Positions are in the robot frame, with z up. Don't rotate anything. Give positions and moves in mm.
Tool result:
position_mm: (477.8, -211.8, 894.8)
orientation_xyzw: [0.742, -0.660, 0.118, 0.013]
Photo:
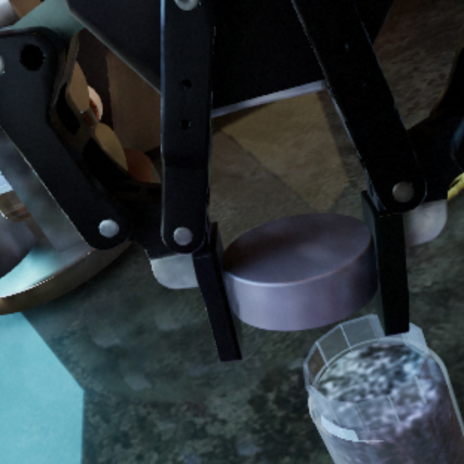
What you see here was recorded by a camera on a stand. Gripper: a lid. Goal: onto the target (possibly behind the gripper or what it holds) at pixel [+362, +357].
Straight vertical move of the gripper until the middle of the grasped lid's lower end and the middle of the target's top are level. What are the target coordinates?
(477.8, -211.8, 873.5)
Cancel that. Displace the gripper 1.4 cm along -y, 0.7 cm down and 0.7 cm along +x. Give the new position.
(484.8, -225.8, 887.8)
